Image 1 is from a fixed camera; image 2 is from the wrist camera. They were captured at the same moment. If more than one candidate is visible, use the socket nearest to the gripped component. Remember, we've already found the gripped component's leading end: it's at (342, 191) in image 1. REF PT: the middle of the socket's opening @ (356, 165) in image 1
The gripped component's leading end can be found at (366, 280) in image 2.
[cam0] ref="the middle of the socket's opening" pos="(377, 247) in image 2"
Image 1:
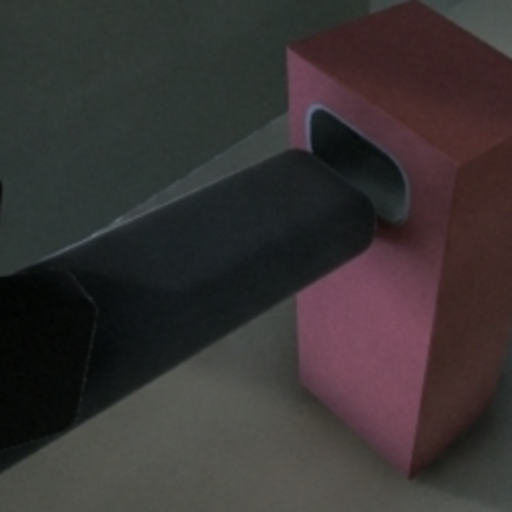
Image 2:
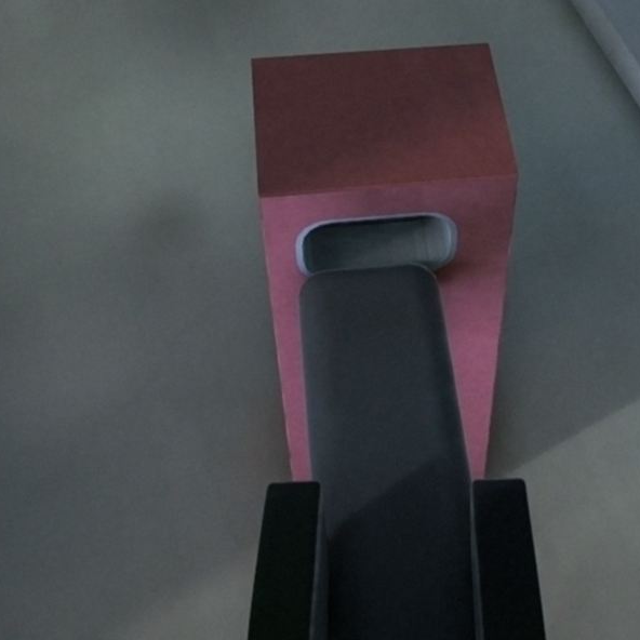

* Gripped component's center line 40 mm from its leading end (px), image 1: (143, 297)
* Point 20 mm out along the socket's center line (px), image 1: (264, 213)
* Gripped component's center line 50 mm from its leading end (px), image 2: (398, 549)
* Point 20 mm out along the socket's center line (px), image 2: (389, 345)
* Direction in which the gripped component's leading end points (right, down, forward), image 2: [-0.14, -0.75, 0.65]
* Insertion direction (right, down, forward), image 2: [-0.14, -0.76, 0.64]
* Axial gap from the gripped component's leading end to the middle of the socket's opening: 0.0013 m
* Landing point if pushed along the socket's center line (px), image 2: (366, 274)
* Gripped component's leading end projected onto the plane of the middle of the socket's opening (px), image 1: (347, 189)
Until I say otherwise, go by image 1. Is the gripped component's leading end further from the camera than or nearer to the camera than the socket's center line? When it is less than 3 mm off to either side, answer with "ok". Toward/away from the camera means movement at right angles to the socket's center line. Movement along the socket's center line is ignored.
Further
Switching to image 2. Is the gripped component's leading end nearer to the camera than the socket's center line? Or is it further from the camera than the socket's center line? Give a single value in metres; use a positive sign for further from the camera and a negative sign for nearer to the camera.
0.0070
